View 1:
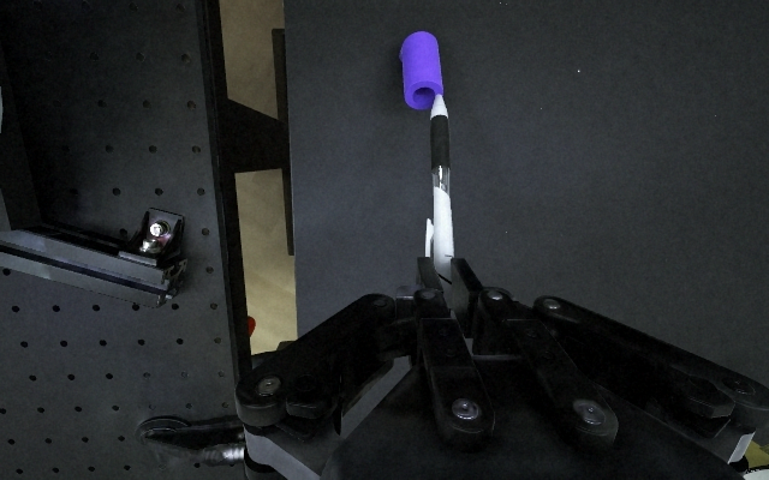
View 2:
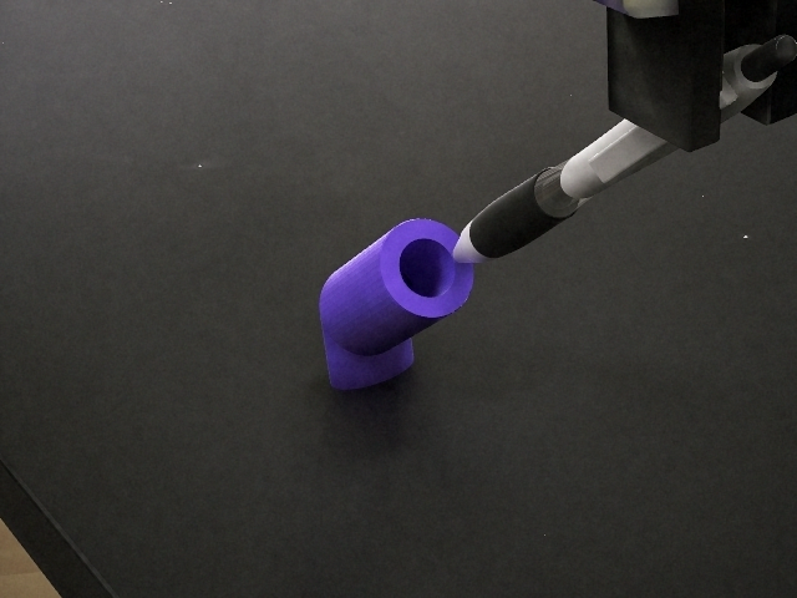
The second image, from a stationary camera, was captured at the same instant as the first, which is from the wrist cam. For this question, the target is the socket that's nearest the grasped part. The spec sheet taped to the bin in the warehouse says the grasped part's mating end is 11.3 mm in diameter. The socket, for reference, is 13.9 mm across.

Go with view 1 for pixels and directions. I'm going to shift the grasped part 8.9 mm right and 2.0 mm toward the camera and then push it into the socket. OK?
Not yet. That move goes the wrong way. Tilt the grasped part's tail end 3.4° right, pivoting on its leading end. Move the grasped part 8.9 mm left and 2.0 mm toward the camera. Then guide it straight in.
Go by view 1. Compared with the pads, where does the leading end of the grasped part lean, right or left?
Right
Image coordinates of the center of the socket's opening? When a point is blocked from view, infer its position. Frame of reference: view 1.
(423, 95)
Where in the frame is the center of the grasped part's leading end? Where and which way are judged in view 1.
(438, 96)
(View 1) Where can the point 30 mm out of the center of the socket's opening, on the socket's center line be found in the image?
(427, 135)
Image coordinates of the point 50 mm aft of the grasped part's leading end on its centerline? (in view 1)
(440, 165)
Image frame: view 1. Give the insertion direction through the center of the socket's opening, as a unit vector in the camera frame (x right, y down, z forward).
[-0.03, -0.93, 0.37]
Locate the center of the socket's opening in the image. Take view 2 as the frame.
(427, 267)
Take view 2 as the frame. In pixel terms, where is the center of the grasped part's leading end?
(460, 254)
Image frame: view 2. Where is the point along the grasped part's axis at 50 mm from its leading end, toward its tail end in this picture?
(550, 197)
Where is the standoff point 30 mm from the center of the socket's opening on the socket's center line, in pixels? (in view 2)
(482, 231)
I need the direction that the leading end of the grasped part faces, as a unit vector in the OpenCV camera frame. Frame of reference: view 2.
[-0.33, 0.21, 0.92]
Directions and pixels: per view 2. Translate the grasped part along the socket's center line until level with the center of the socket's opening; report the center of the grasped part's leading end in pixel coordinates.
(459, 254)
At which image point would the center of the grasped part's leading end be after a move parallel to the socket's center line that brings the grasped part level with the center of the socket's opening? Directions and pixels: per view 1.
(438, 95)
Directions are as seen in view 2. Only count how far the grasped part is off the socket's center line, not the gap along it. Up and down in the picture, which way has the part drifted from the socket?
Up
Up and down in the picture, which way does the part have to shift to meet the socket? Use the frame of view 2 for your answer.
Down
